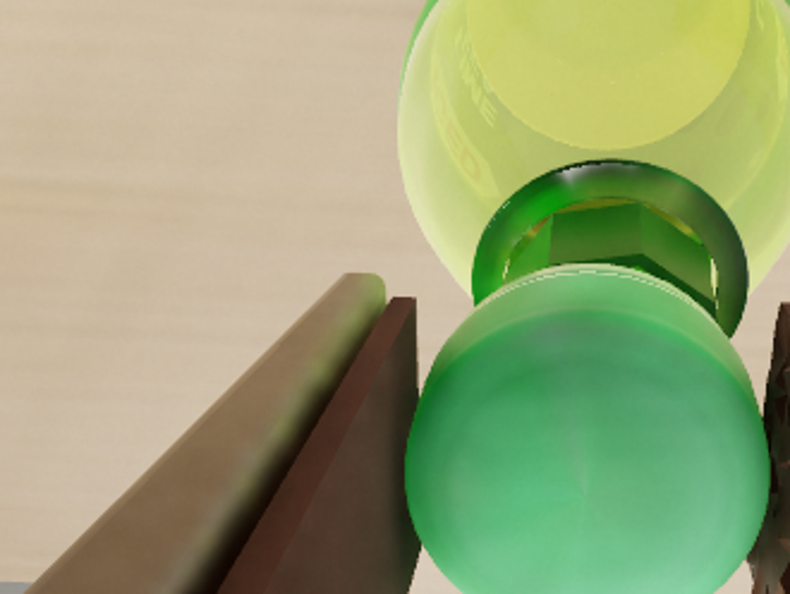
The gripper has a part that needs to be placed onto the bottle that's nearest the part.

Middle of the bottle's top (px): (610, 354)
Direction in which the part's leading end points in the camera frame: [0.03, -0.39, 0.92]
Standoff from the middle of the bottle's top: 15.1 mm
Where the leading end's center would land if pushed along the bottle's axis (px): (590, 327)
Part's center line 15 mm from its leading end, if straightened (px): (585, 529)
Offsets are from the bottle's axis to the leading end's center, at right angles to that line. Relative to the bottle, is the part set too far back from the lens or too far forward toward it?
Too far forward toward the lens, 3.4 mm.
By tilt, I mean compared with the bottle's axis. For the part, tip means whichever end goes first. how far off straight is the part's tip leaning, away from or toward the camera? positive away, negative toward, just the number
+13.0°
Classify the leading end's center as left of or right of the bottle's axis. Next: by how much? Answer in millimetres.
Left, 2.1 mm
